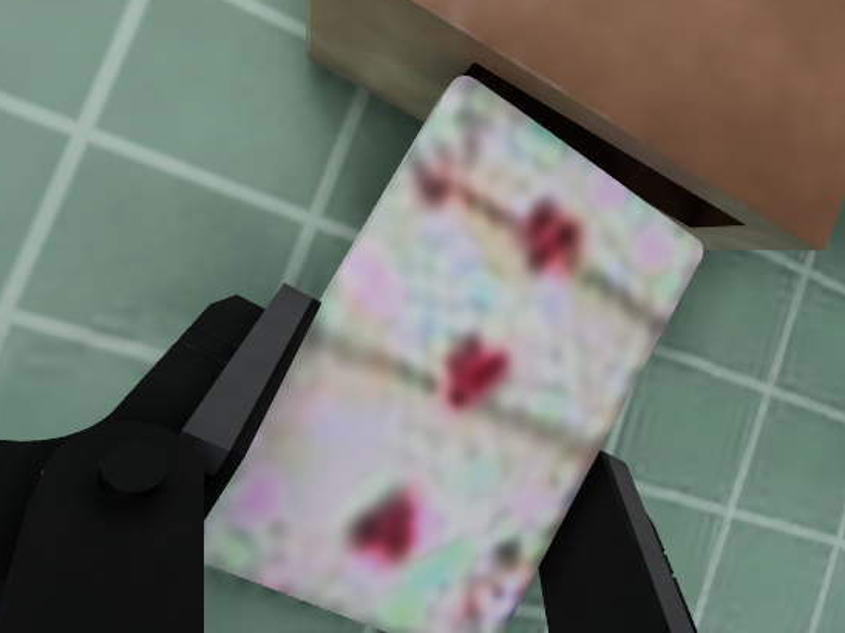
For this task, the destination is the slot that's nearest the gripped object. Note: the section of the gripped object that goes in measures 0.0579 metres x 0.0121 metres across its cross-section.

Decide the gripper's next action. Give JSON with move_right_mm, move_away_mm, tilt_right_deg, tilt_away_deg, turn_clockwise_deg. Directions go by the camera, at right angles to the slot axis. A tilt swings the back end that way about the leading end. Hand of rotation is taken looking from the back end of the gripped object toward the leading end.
{"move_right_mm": 3.0, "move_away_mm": 1.7, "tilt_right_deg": 6, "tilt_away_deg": 0, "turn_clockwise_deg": 2}
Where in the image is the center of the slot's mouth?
[599, 158]
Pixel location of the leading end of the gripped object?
[579, 165]
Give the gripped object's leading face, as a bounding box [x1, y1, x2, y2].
[447, 69, 707, 241]
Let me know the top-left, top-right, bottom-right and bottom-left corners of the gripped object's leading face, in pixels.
[462, 69], [707, 241], [669, 240], [447, 88]
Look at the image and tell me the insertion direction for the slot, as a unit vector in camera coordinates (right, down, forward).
[0.40, -0.91, 0.10]
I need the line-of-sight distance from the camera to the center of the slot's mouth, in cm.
10.7 cm
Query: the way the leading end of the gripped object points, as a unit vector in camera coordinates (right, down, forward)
[0.50, -0.87, 0.08]
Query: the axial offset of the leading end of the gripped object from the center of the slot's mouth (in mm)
3.5
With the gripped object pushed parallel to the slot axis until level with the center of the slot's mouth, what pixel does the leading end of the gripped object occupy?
[586, 149]
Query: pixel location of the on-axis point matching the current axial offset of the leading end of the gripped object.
[593, 174]
